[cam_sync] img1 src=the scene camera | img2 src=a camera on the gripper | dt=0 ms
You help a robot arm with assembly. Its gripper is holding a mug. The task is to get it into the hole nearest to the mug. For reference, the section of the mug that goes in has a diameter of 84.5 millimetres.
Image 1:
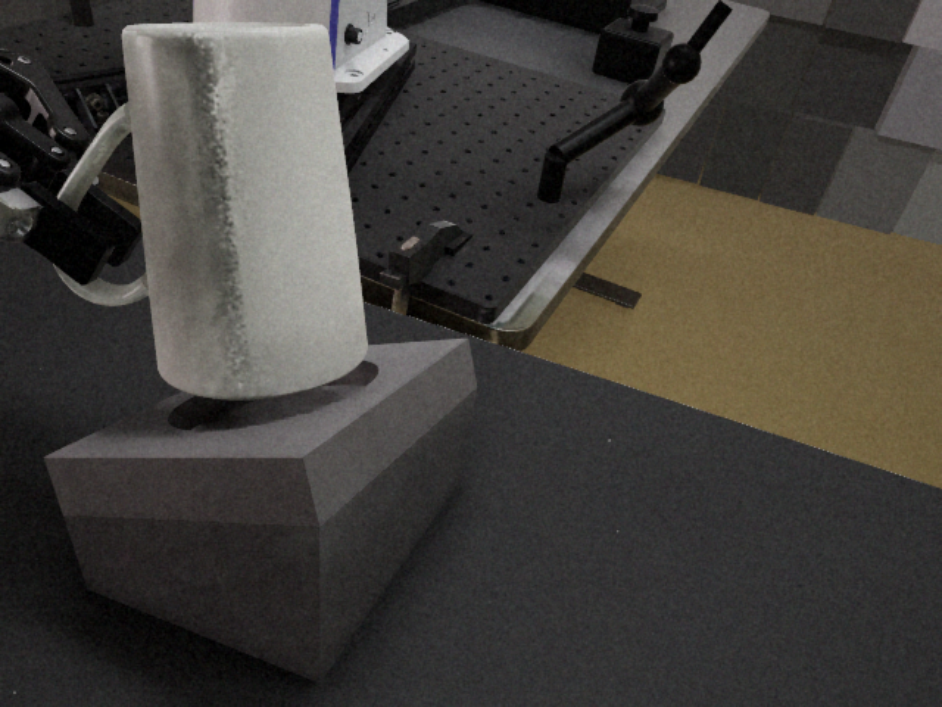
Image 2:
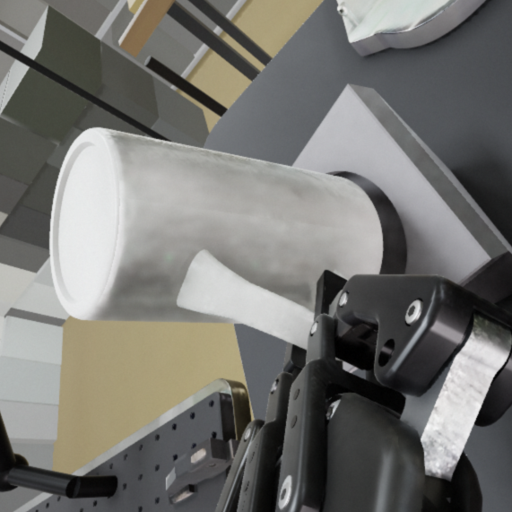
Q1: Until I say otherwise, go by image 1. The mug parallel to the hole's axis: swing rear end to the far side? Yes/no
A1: yes
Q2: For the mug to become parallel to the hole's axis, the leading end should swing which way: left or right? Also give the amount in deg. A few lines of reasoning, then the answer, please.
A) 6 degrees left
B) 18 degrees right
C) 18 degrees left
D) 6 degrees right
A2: Leading end at (266, 354)
50 mm back along its center line: (252, 238)
If it were straight, that would be at (236, 235)
The difference has a component of 14.6 px right
At about 2.6 px/mm, that's 14.6 / 2.6 = 5.6 mm
Its rear end leans asin(5.6 / 50) = 6° that way, so its leading end points left
Answer: D
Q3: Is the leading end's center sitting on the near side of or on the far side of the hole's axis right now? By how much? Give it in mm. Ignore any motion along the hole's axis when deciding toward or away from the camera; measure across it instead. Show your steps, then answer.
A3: Image 1: leading end at (266, 354), hole at (276, 391)
Image 2: leading end at (324, 250), hole at (342, 246)
Let g be the gap along the axis, d the offset away from image 1's camera, and s the offset to the right in image 1
s ≈ -0.3 mm
In image 1 it looks 16.0 mm out along the axis: 0.97 g + 0.24 d = 16.0
In image 2 it looks -0.1 mm across the axis (down is positive): 0.93 d - 0.38 s = -0.1
Solving: g = 16.6 mm, d = -0.2 mm
Answer: 0.2 mm to the near side
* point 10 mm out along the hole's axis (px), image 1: (270, 368)
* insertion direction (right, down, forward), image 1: [0.17, 0.95, 0.25]
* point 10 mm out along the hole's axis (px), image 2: (331, 249)
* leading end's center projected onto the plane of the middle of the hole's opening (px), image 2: (342, 246)
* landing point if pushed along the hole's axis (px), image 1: (275, 391)
